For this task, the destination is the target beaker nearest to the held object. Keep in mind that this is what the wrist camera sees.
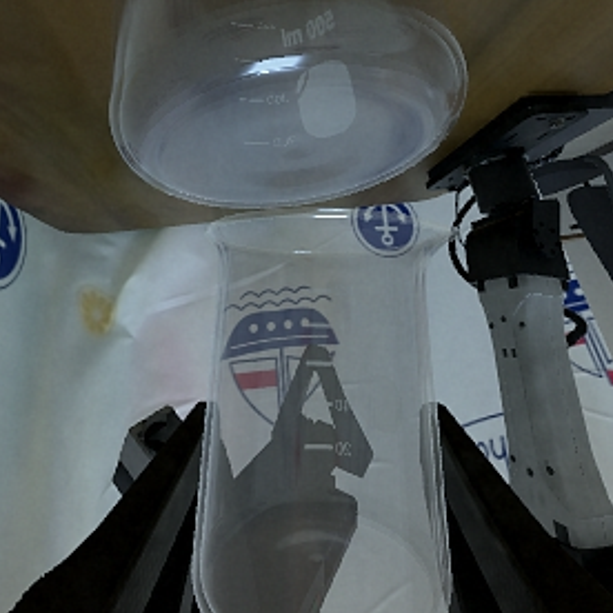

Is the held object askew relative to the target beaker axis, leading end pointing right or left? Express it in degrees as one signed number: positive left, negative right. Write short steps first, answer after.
Leading end at [328, 234]
50 mm back along its center line: [329, 461]
If it were straight, that would be at [369, 459]
The difference has a component of 39.6 px left
At about 4.59 px/mm, that's 39.6 / 4.59 = 8.6 mm
Its tail end leans asin(8.6 / 50) = 10° that way, so its leading end points right
Final answer: -10
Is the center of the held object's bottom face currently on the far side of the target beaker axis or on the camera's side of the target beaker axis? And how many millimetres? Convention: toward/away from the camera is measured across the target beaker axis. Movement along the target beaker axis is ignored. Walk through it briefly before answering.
Leading end at [328, 234], target beaker at [299, 165]
Gap along the axis ≈ 17.9 mm
Pushed straight on, it lands at [317, 172]
Its miss has a component of 10.4 px away from the camera
Scale that way ≈ 1.4 px/mm
Offset = 10.4 / 1.4 = 7.4 mm
Final answer: Far side, 7.4 mm
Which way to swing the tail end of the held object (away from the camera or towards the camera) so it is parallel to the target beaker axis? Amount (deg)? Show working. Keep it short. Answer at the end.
If it were straight, the held object would be seen about 79° from end-on
It's seen about 79° from end-on
Its tail end leans 79 - 79 = 0°
Final answer: 0°
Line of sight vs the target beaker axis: 67°
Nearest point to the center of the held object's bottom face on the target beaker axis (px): [310, 231]
